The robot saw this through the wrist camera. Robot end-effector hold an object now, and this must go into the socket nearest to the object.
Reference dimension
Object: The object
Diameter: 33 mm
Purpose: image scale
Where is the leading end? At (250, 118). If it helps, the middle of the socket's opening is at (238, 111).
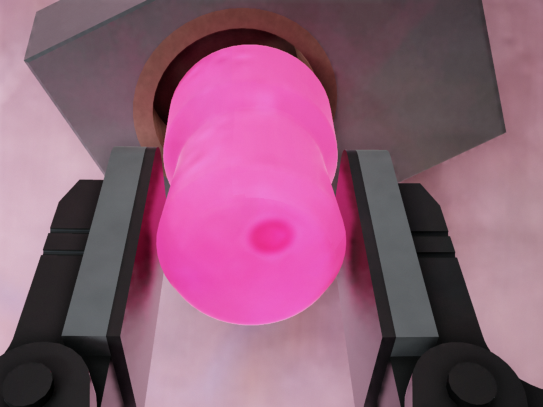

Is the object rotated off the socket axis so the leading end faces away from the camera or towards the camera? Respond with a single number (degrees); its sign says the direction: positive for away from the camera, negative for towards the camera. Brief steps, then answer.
Leading end at (250, 118)
30 mm back along its center line: (251, 197)
If it were straight, that would be at (285, 196)
The difference has a component of 10.3 px towards the camera
At about 4.84 px/mm, that's 10.3 / 4.84 = 2.1 mm
Its tail end leans asin(2.1 / 30) = 4° that way, so its leading end points away from the camera
Final answer: 4
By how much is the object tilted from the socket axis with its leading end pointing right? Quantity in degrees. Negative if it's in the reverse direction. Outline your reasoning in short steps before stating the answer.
Leading end at (250, 118)
30 mm back along its center line: (251, 197)
If it were straight, that would be at (285, 196)
The difference has a component of 31.8 px left
At about 5.95 px/mm, that's 31.8 / 5.95 = 5.3 mm
Its tail end leans asin(5.3 / 30) = 10° that way, so its leading end points right
Final answer: 10
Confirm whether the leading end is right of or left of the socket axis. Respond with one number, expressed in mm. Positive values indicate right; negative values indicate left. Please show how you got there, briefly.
Leading end at (250, 118), socket at (238, 111)
Gap along the axis ≈ 4.1 mm
Pushed straight in, it lands at (246, 109)
Its miss has a component of 8.2 px right
Scale that way ≈ 4.72 px/mm
Offset = 8.2 / 4.72 = 1.7 mm
Final answer: 1.7
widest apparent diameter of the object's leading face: 157 px
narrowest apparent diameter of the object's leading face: 142 px
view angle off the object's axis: 26°
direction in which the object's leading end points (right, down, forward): [-0.03, -0.56, 0.83]
